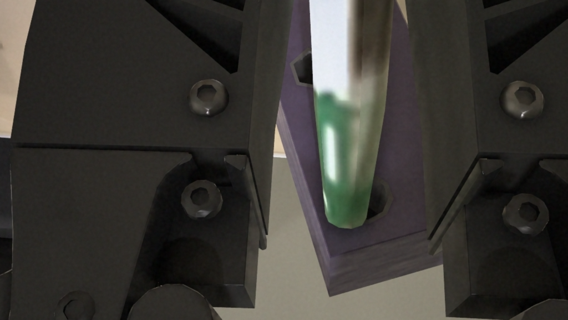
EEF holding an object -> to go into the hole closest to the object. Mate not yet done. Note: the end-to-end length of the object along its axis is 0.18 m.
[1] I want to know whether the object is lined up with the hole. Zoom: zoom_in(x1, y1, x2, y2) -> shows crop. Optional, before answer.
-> zoom_in(190, 30, 480, 320)
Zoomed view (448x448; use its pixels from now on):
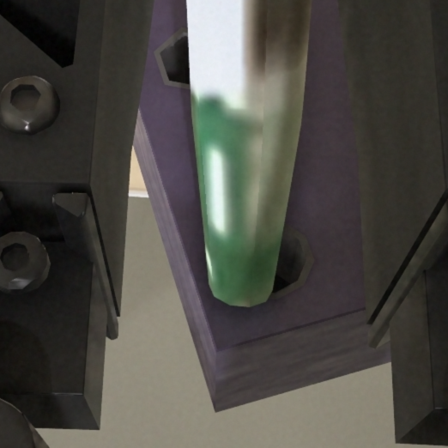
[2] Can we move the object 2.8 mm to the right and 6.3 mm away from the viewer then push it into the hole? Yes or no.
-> No. Swing the object's rear end 3° to the right and 24° toward the viewer, pivoting on its leading end. Then make that move, and push it straight in.
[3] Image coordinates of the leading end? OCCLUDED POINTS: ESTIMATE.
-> (240, 290)
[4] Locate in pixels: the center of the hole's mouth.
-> (263, 258)
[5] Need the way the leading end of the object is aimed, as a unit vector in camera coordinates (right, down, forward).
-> [0.05, 0.76, 0.65]
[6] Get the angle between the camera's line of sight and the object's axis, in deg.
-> 44°
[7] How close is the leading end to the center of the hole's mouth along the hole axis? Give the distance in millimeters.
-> 2.5 mm
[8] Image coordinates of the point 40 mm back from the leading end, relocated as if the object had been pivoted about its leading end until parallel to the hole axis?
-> (250, 162)
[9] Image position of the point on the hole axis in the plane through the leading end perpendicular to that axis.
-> (264, 252)
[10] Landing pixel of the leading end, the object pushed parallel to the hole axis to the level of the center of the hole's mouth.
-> (240, 295)
